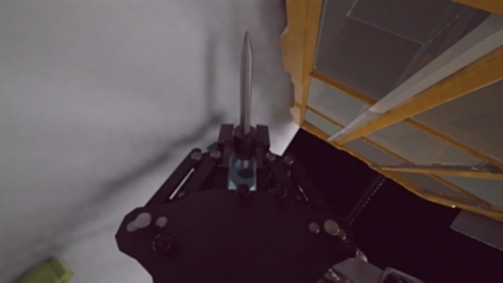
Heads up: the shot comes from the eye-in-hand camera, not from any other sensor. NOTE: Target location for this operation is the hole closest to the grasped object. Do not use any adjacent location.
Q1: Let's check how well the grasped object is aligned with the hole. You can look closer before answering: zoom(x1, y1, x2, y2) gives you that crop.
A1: zoom(200, 100, 300, 200)
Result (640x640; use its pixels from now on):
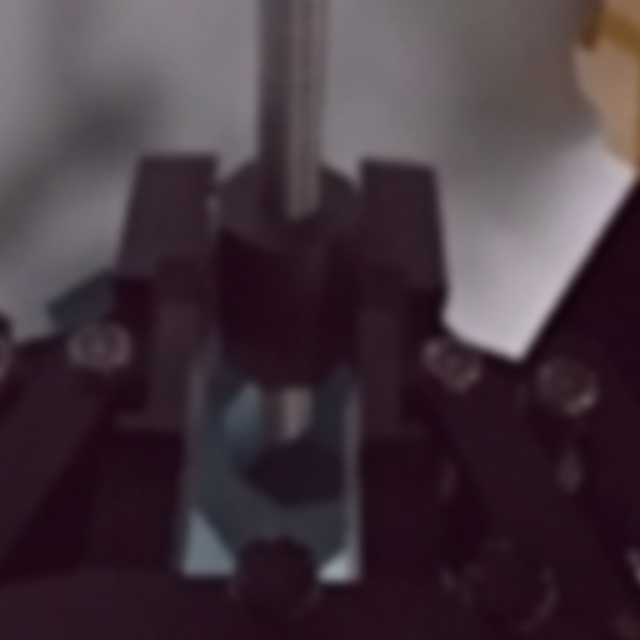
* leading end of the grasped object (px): (282, 431)
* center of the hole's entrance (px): (302, 432)
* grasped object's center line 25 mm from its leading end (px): (286, 275)
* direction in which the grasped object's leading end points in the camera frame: [-0.04, 0.73, 0.68]
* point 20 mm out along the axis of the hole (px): (305, 360)
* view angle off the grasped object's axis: 39 deg
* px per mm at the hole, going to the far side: 8.0
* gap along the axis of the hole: 1.3 mm
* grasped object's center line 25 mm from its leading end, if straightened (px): (282, 337)
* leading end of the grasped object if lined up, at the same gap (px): (302, 428)
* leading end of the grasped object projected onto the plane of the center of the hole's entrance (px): (282, 435)
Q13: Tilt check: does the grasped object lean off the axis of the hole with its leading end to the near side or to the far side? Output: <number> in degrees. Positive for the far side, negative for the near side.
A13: -18
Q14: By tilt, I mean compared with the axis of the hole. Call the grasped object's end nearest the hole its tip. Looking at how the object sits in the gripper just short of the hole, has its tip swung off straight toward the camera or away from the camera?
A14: Its tip has swung 18° toward the camera.
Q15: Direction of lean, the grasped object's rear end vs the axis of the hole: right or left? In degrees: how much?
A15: 0 deg
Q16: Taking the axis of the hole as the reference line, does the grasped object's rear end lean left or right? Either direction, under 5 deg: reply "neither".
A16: neither
